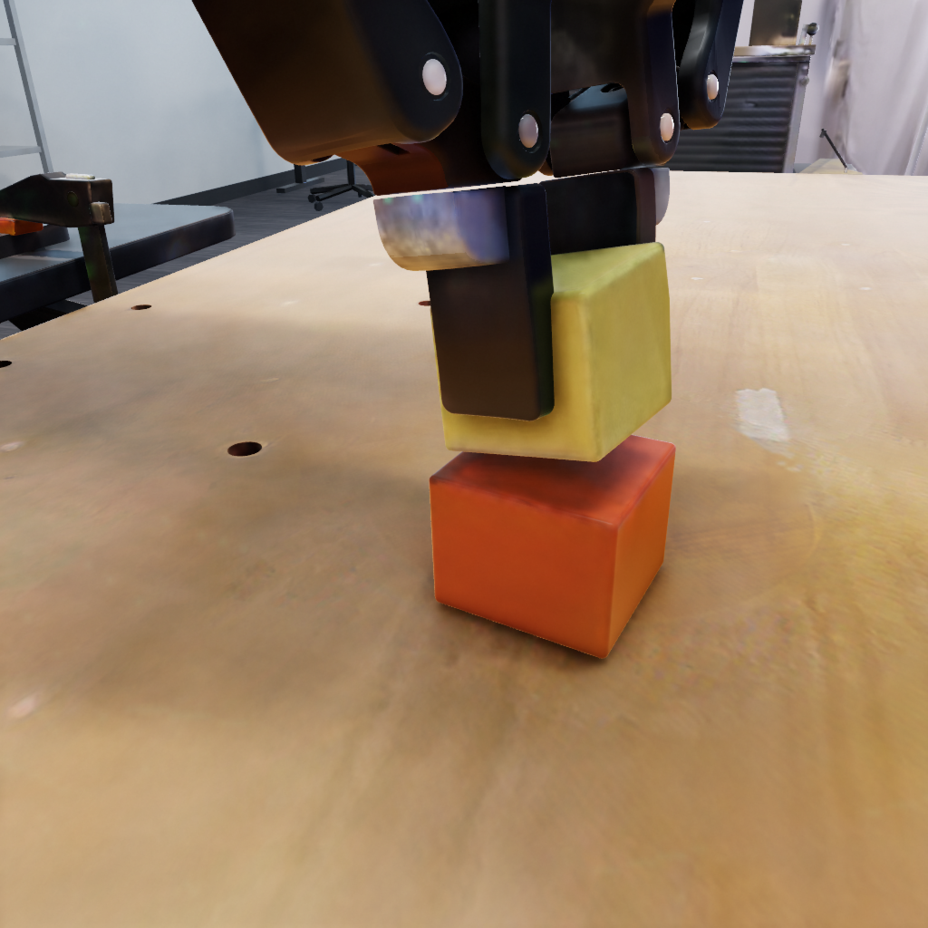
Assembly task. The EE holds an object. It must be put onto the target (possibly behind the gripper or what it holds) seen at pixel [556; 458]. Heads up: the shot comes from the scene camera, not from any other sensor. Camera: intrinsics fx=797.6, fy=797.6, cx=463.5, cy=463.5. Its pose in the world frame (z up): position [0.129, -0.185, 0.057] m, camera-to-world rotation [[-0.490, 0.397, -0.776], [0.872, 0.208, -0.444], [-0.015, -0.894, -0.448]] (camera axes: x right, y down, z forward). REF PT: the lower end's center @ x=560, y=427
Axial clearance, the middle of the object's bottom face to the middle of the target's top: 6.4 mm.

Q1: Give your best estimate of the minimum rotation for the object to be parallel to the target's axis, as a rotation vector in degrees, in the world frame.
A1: [-13, -1, 0]
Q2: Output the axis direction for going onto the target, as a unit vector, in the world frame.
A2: [0.00, 0.00, -1.00]
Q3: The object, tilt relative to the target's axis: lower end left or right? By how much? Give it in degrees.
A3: right, 12°
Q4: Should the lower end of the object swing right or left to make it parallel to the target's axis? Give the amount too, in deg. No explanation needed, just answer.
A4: left, 12°
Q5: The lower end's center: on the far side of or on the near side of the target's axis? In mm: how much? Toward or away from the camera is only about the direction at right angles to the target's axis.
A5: far side, 0.4 mm
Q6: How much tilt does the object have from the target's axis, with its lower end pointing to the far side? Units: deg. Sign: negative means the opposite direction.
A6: -4
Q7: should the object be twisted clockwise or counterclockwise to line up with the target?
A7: counterclockwise
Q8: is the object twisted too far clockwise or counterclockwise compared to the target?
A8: clockwise
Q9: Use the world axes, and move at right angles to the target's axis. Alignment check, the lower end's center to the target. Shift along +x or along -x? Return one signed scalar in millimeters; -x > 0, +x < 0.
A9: -0.5
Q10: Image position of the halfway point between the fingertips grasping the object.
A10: x=552, y=392
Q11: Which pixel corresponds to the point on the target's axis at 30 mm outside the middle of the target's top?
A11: x=563, y=305
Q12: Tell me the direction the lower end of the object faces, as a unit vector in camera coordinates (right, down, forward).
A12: [0.21, 0.91, 0.35]
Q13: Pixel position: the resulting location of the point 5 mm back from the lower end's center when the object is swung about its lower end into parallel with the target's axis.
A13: x=561, y=402
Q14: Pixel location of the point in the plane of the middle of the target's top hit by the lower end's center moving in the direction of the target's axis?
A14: x=558, y=457
